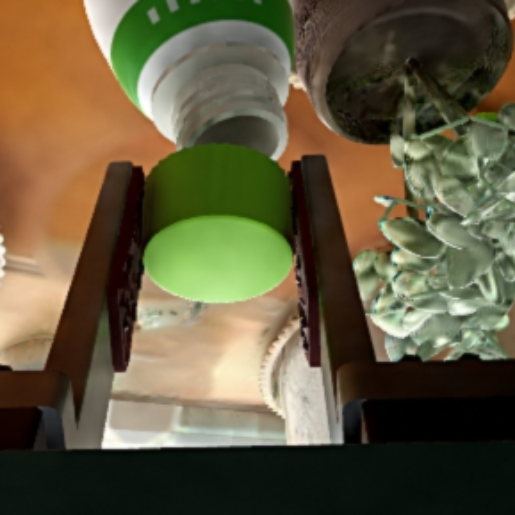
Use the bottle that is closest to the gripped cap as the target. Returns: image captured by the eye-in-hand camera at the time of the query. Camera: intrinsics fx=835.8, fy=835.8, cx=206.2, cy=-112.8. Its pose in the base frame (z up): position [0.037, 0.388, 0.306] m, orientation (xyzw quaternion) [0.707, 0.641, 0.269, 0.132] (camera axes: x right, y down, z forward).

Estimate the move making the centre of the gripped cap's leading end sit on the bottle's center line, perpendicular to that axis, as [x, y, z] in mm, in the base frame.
[1.8, 7.0, 0.0]
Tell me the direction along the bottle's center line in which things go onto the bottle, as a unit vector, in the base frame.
[0.00, 0.00, -1.00]
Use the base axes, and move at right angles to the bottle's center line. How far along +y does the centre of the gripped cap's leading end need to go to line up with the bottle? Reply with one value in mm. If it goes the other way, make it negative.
7.0
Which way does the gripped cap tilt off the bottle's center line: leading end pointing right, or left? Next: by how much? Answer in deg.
right, 12 degrees
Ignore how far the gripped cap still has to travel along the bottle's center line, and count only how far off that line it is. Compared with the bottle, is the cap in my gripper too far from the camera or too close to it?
It's too close to the camera.
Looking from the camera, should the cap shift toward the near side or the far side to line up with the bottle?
Far side
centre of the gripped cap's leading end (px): (217, 191)
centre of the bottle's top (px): (235, 147)
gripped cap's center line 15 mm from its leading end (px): (218, 256)
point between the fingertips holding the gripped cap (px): (218, 195)
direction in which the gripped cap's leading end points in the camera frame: [0.00, -0.55, 0.83]
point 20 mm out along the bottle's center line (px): (258, 222)
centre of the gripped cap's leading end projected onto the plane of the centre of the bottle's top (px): (205, 147)
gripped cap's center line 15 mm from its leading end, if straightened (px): (233, 254)
